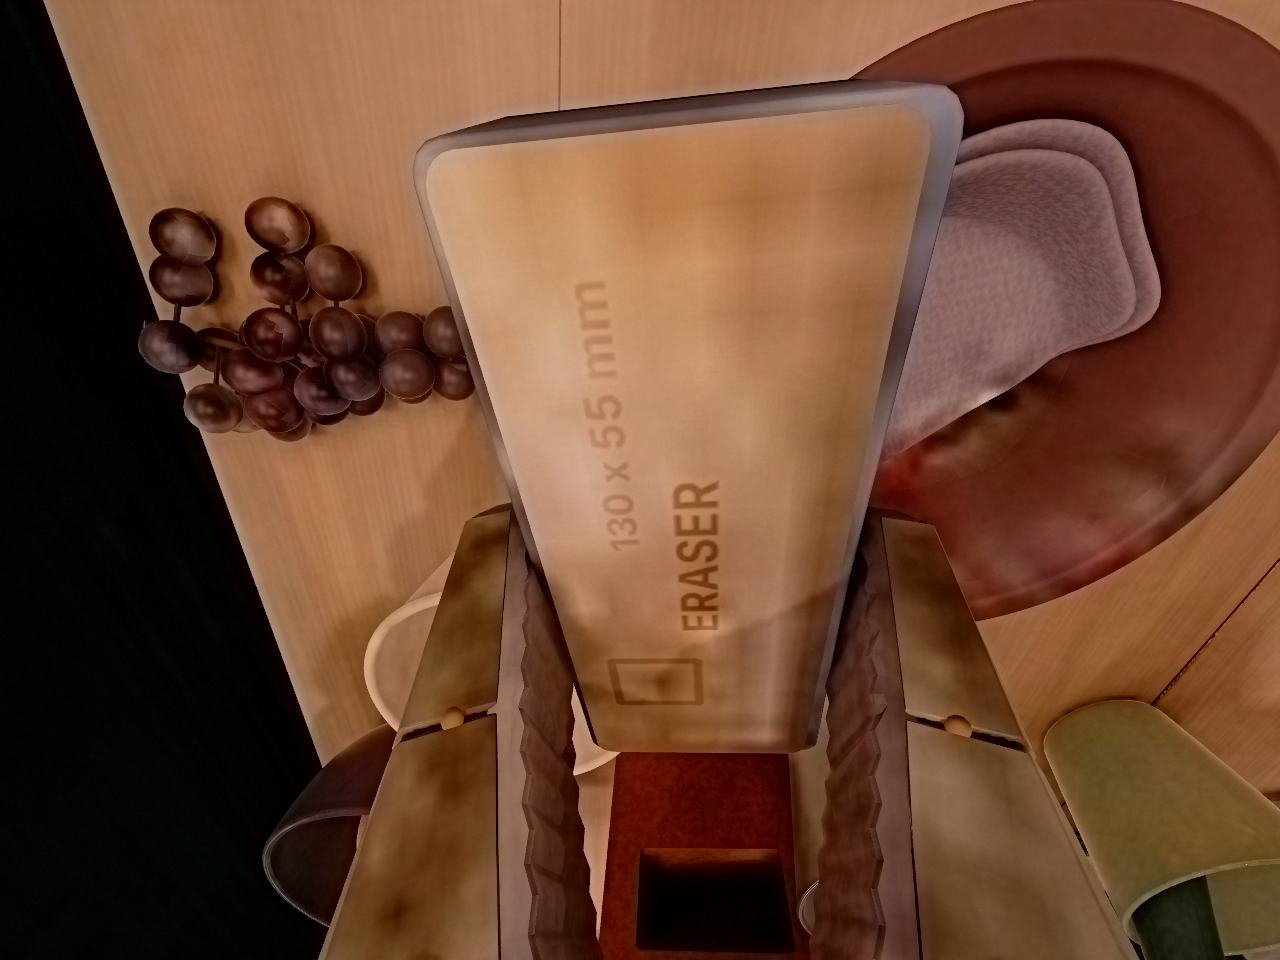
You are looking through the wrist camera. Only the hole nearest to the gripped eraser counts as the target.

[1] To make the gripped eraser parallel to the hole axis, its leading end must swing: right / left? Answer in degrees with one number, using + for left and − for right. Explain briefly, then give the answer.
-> Leading end at (700, 696)
50 mm back along its center line: (695, 569)
If it were straight, that would be at (692, 547)
The difference has a component of 1.2 px right
At about 4.6 px/mm, that's 1.2 / 4.6 = 0.3 mm
Its tail end leans asin(0.3 / 50) = 0° that way
So: 0
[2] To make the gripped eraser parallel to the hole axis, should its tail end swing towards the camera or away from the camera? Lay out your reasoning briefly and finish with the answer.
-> If it were straight, the gripped eraser would be seen about 38° from end-on
It's seen about 30° from end-on
Its tail end leans 38 - 30 = 8° towards the camera, so its leading end points away from the camera
So: away
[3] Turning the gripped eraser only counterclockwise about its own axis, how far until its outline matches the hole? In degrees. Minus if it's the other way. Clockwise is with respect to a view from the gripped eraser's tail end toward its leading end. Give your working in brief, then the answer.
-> Across its leading end, its midline runs from (604, 696) to (800, 696)
Matched to the hole, that would run from (604, 697) to (800, 694)
So it's rolled about 1° clockwise
So: 1
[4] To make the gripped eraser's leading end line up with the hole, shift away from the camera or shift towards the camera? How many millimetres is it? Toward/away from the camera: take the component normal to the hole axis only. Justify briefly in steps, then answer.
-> Leading end at (700, 696), hole at (711, 896)
Gap along the axis ≈ 127.8 mm
Pushed straight in, it lands at (712, 914)
Its miss has a component of 17.9 px towards the camera
Scale that way ≈ 3.04 px/mm
Offset = 17.9 / 3.04 = 5.9 mm
So: away, 5.9 mm
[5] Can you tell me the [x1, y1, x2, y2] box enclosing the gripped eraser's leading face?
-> [598, 646, 812, 754]
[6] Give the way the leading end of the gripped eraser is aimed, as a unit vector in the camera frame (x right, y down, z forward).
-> [0.09, 0.79, 0.61]
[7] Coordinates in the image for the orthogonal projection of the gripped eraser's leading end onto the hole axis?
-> (700, 678)
